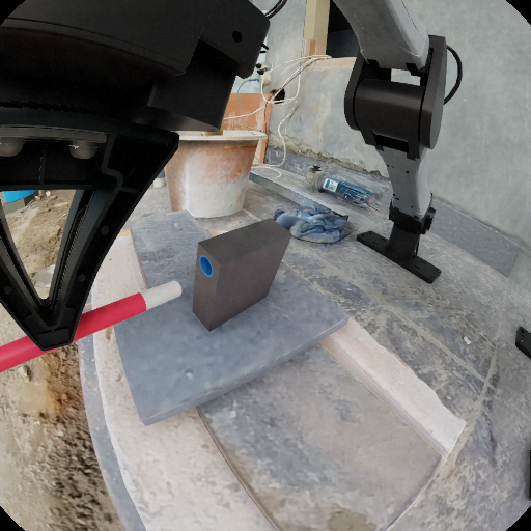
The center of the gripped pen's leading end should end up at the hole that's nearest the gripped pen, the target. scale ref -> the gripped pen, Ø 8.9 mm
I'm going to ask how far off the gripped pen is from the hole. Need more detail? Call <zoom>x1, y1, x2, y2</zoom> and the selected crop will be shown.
<zoom>130, 250, 240, 360</zoom>
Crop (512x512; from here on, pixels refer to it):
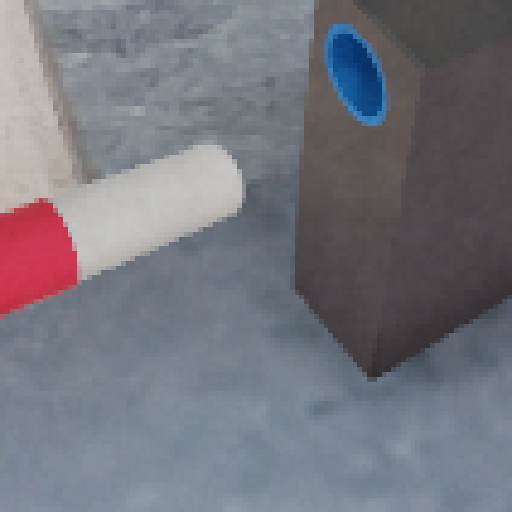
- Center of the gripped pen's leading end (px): (226, 176)
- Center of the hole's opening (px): (355, 74)
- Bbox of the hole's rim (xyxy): [330, 32, 382, 117]
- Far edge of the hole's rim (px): (337, 83)
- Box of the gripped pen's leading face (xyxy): [206, 140, 248, 211]
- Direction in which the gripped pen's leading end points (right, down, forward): [0.61, -0.26, 0.75]
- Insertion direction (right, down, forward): [0.68, -0.35, 0.65]

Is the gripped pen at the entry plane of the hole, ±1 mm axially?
No
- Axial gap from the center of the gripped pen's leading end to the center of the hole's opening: 17.0 mm
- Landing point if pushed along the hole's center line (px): (356, 117)

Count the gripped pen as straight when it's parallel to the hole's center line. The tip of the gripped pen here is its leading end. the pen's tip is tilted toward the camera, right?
no

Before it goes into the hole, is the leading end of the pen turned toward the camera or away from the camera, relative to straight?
away

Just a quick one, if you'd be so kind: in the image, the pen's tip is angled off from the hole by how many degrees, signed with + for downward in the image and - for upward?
+3°

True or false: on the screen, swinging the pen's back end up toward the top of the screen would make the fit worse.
True

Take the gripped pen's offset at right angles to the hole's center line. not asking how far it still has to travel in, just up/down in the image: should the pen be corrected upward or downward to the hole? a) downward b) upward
b

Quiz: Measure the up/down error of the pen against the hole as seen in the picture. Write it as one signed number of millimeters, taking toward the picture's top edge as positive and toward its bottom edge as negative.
-4.2 mm
